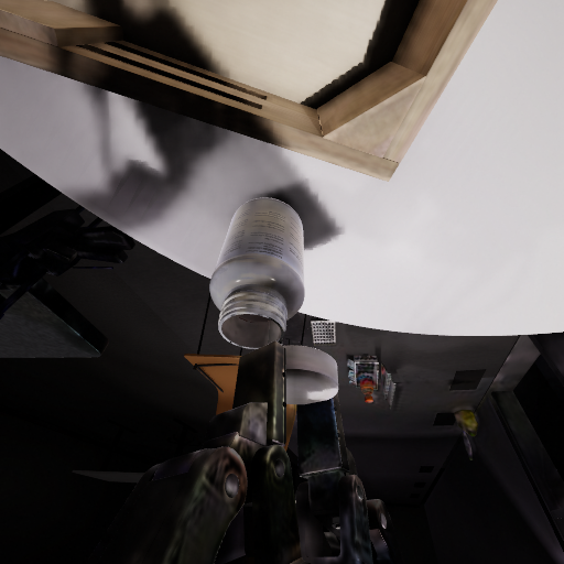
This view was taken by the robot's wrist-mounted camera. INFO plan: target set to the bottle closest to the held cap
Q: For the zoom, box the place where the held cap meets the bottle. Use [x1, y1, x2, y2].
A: [190, 200, 460, 470]
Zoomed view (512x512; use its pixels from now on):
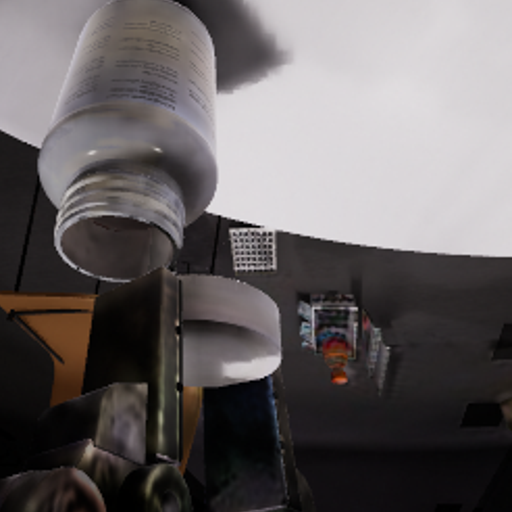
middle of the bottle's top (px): (117, 250)
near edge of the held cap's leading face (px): (208, 274)
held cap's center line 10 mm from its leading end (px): (198, 354)
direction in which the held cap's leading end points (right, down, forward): [0.06, -0.71, 0.70]
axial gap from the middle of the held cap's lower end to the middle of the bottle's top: 16.2 mm
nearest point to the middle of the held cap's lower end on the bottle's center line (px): (108, 305)
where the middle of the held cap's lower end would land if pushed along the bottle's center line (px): (200, 260)
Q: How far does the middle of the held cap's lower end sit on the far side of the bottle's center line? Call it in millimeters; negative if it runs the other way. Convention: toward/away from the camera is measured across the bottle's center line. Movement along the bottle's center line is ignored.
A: +1.8
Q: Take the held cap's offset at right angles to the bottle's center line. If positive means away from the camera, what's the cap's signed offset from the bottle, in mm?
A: +1.8 mm
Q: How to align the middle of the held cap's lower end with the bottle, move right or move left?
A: left
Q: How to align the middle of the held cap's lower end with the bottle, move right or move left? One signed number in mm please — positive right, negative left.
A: -23.2
